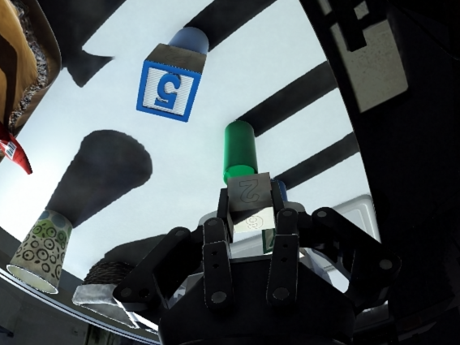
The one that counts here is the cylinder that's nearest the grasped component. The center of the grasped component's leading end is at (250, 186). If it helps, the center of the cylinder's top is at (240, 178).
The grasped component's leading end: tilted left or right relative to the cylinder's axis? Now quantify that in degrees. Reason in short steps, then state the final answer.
Leading end at (250, 186)
30 mm back along its center line: (253, 220)
If it were straight, that would be at (252, 218)
The difference has a component of 1.2 px right
At about 1.47 px/mm, that's 1.2 / 1.47 = 0.8 mm
Its back end leans asin(0.8 / 30) = 2° that way, so its leading end points left
Final answer: left, 2°
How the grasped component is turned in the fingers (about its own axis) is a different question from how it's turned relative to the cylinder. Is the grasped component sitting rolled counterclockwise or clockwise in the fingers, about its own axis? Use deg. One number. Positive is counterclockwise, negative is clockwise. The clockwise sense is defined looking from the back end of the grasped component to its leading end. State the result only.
0
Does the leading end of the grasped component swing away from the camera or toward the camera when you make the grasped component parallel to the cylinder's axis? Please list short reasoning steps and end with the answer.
Leading end at (250, 186)
30 mm back along its center line: (253, 220)
If it were straight, that would be at (252, 218)
The difference has a component of 2.3 px away from the camera
At about 0.86 px/mm, that's 2.3 / 0.86 = 2.7 mm
Its back end leans asin(2.7 / 30) = 5° that way, so its leading end points toward the camera
Final answer: away
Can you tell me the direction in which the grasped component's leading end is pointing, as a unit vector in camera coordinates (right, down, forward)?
[-0.01, -0.73, 0.68]
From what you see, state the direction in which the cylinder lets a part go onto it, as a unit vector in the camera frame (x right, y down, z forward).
[0.03, -0.67, 0.74]
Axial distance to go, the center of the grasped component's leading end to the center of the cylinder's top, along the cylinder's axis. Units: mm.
12.4 mm
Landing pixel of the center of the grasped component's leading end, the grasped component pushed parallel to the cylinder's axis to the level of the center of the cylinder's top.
(249, 175)
